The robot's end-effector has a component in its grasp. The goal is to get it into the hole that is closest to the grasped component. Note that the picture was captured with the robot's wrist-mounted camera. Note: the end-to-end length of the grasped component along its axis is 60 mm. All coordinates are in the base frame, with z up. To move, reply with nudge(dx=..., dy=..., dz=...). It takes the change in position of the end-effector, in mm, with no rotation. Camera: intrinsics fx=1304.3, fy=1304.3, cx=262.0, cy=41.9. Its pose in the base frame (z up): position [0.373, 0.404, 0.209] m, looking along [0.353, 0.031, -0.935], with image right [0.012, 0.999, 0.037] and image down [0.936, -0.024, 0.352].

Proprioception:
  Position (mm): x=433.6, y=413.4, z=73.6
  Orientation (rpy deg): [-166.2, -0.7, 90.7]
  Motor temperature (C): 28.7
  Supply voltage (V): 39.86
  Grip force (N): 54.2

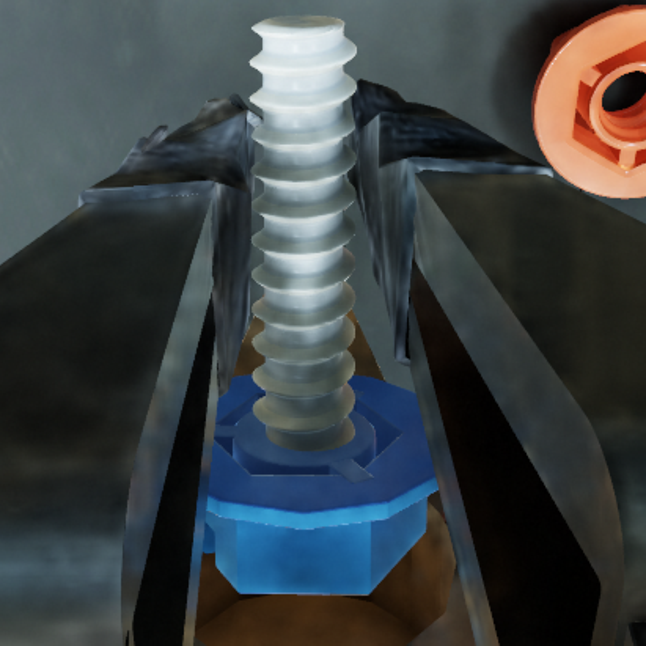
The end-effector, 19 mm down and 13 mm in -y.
nudge(dx=0.0, dy=-13.0, dz=-19.0)
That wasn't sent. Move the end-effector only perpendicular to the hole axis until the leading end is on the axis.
nudge(dx=0.0, dy=0.3, dz=-1.6)
